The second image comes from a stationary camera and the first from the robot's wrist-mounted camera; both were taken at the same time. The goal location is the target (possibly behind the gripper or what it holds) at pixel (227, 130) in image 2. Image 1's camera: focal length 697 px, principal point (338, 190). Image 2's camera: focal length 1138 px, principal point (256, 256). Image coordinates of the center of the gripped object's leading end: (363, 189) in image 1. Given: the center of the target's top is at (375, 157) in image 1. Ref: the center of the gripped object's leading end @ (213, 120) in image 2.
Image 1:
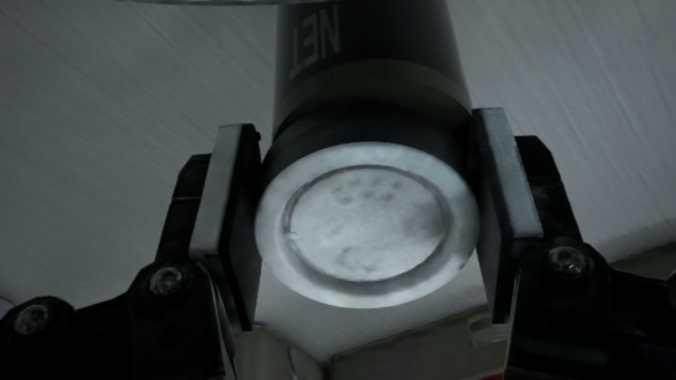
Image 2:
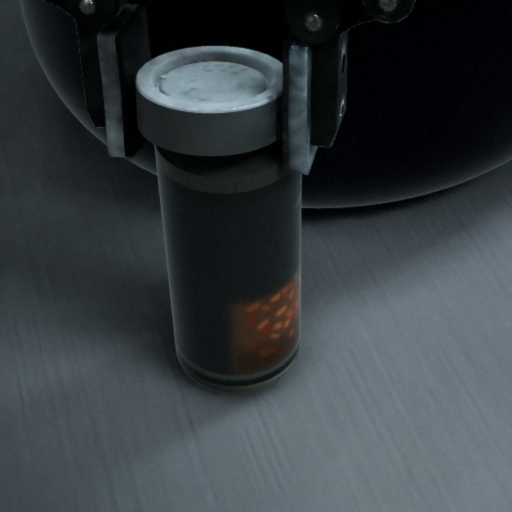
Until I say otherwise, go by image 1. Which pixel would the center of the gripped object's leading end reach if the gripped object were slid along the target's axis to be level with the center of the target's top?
(362, 168)

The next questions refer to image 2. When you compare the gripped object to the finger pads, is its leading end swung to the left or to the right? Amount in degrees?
1 deg left

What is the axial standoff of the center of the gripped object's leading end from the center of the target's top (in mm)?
5.4

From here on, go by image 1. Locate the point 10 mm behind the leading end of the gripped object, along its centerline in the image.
(365, 225)

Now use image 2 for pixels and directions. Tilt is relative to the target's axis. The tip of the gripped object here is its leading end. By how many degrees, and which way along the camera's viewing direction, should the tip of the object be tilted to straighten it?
10° away from the camera

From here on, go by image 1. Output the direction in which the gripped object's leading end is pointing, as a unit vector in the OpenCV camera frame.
[-0.01, -0.65, 0.76]

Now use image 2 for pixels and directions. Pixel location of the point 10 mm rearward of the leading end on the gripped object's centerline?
(212, 86)

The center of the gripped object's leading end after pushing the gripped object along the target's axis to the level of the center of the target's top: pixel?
(214, 136)

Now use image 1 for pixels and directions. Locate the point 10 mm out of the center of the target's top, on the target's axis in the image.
(379, 197)

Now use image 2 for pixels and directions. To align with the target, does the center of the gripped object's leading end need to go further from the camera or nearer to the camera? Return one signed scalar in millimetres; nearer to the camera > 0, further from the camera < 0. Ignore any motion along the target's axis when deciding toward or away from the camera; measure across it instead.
-2.2

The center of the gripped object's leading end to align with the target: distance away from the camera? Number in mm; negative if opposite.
2.2

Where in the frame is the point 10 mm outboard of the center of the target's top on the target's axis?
(225, 100)

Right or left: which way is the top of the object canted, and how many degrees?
Right, 3 degrees

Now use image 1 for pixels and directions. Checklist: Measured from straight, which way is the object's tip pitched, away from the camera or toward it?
The tip is pitched 10° away from the camera.

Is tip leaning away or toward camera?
away
